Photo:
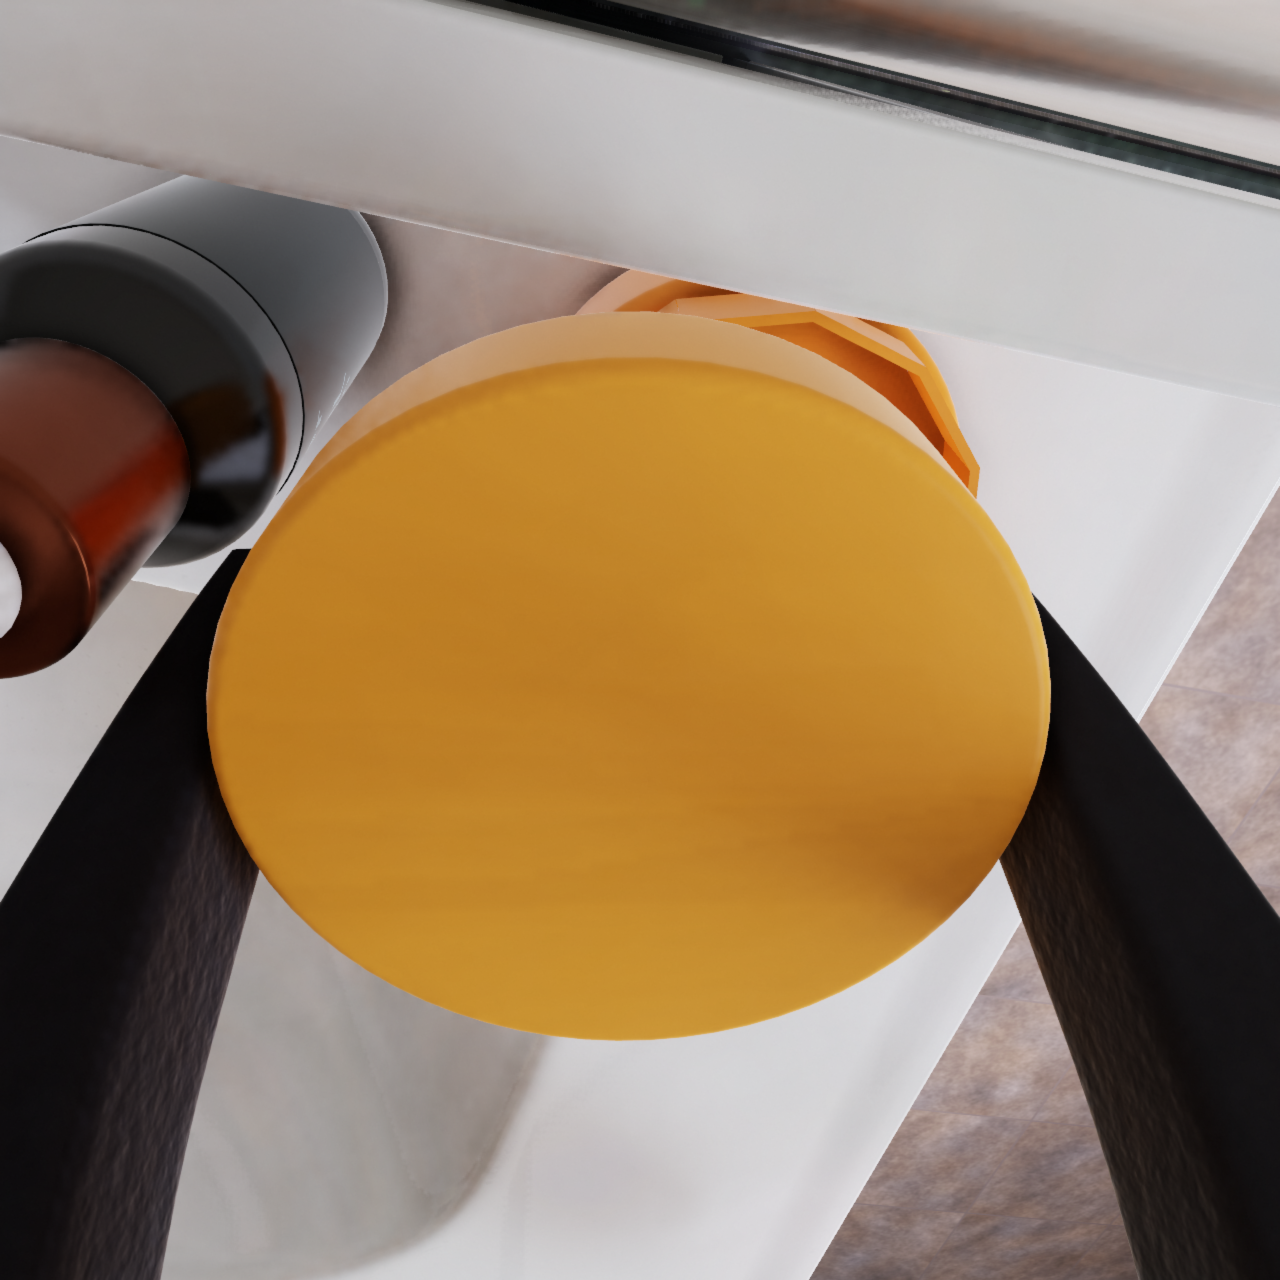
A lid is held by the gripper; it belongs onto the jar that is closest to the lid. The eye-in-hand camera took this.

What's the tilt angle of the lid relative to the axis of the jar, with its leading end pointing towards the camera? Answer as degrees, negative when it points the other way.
-0.8
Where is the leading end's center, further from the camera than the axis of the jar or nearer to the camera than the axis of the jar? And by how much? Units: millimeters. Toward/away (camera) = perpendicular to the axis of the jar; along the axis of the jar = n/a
nearer, 11.1 mm
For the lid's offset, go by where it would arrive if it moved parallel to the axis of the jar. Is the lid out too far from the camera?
No
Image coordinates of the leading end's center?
(629, 678)
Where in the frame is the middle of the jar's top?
(752, 541)
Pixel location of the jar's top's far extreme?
(777, 721)
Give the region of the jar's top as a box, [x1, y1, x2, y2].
[524, 311, 976, 723]
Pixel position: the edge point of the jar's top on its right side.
(981, 499)
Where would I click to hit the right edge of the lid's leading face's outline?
(993, 615)
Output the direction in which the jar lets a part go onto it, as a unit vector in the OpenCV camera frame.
[-0.04, -0.53, 0.85]
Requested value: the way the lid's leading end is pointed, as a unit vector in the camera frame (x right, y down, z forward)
[-0.03, -0.52, 0.85]
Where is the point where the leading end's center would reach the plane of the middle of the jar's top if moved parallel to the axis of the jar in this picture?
(621, 495)
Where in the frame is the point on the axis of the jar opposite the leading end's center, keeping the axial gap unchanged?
(808, 734)
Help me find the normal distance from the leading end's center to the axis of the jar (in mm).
20.6 mm
